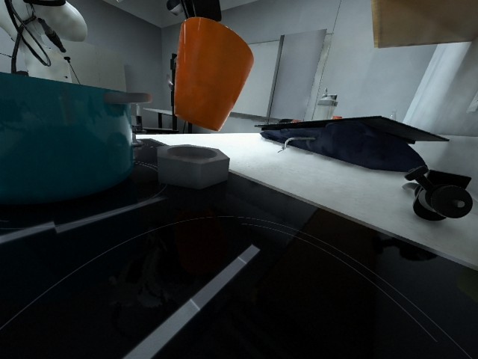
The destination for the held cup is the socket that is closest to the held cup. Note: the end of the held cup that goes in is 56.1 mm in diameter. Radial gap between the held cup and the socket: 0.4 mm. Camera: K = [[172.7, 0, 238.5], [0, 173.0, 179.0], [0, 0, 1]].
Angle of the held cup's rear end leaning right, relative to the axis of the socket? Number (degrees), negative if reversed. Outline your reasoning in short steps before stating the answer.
Leading end at (197, 123)
50 mm back along its center line: (210, 77)
If it were straight, that would be at (199, 71)
The difference has a component of 11.9 px right
At about 1.0 px/mm, that's 11.9 / 1.0 = 11.9 mm
Its rear end leans asin(11.9 / 50) = 14° that way, so its leading end points left
=> 14
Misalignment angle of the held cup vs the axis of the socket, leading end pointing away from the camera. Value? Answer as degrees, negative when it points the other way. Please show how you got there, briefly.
If it were straight, the held cup would be seen about 85° from end-on
It's seen about 95° from end-on
Its rear end leans 95 - 85 = 10° away from the camera, so its leading end points towards the camera
=> -10
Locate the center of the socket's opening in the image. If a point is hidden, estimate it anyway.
(193, 151)
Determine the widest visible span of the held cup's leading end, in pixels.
49 px
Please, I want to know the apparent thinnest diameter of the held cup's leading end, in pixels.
5 px
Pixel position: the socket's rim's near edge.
(192, 158)
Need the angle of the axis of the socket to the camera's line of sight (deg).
76 degrees
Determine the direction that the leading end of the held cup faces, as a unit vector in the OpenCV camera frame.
[-0.31, 0.94, 0.13]
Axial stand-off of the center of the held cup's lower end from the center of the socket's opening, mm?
32.6 mm
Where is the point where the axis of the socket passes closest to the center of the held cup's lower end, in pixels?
(194, 123)
